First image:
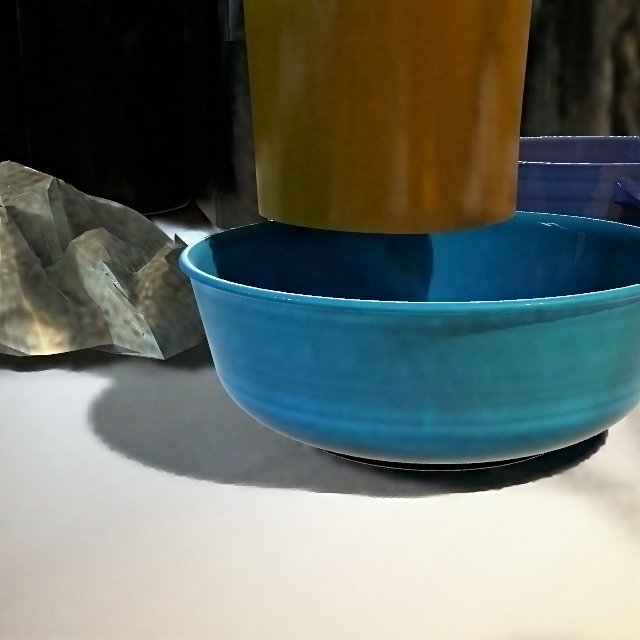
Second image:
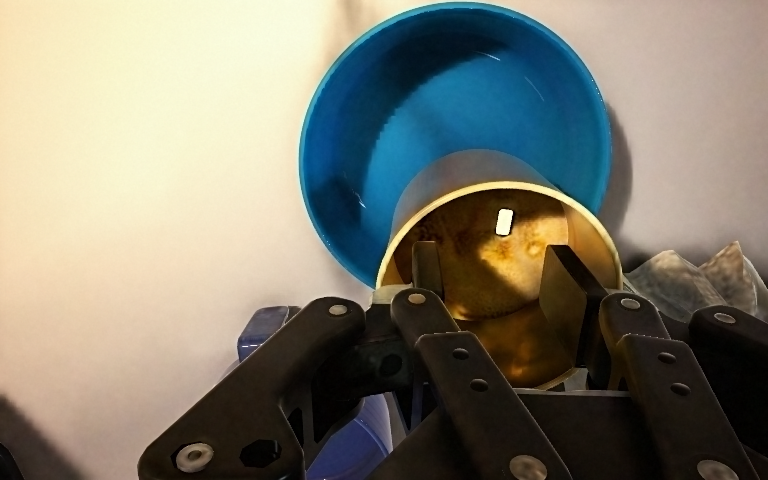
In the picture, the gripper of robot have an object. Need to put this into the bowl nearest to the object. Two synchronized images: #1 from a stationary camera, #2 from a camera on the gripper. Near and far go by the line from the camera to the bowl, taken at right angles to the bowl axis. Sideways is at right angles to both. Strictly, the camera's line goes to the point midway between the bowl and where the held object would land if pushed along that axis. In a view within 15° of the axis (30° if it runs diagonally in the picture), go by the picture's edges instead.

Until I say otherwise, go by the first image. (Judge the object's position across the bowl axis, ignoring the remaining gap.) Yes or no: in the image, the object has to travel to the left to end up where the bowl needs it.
No

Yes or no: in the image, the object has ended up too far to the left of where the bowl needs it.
Yes

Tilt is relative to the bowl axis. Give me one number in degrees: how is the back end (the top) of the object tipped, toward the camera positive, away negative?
-2°

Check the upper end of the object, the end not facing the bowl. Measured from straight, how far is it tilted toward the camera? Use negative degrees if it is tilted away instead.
-2°

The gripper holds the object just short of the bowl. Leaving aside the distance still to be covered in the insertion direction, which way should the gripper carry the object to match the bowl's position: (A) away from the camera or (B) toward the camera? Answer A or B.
B

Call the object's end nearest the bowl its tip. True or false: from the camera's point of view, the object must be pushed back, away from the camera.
False
